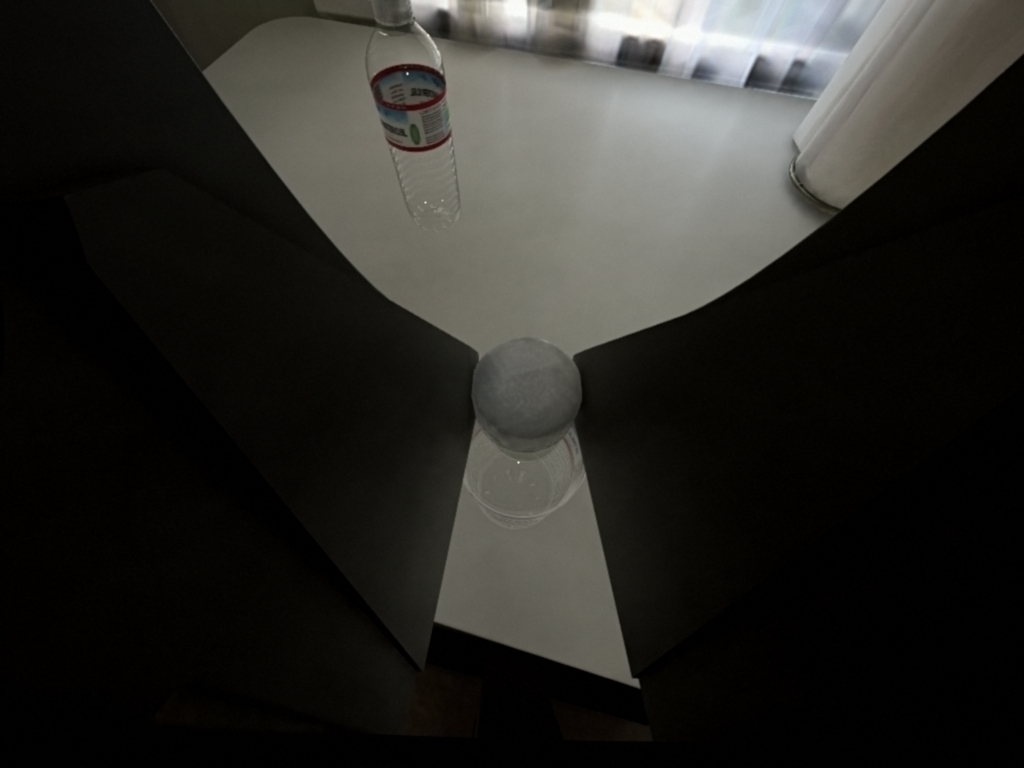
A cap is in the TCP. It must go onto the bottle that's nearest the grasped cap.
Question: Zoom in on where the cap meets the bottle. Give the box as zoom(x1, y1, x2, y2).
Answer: zoom(410, 320, 640, 550)
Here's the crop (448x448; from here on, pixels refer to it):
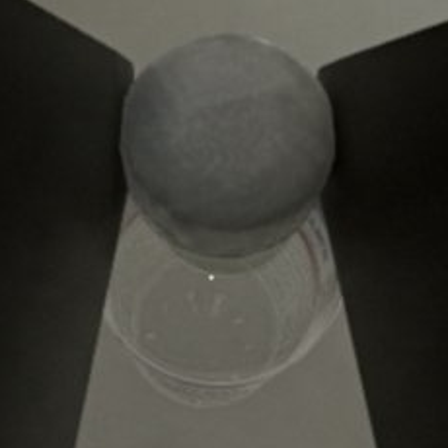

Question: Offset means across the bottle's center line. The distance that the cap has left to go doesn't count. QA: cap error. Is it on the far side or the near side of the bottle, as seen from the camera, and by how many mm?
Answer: Near side, 8 mm

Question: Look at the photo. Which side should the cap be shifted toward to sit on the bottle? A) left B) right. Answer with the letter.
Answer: B

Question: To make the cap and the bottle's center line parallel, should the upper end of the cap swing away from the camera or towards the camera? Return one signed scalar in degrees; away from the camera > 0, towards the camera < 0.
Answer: 0.9

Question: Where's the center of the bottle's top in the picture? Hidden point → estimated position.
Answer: x=226, y=199

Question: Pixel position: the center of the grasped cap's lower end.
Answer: x=223, y=164

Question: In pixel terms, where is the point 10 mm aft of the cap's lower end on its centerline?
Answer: x=226, y=138

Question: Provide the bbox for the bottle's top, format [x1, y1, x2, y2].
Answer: [153, 132, 300, 272]

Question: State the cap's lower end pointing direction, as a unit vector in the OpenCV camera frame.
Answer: [-0.01, 0.40, 0.92]

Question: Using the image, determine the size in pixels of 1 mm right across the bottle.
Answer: 5.0

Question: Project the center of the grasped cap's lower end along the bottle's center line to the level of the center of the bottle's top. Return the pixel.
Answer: x=213, y=235

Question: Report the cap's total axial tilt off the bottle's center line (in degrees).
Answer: 1.0°
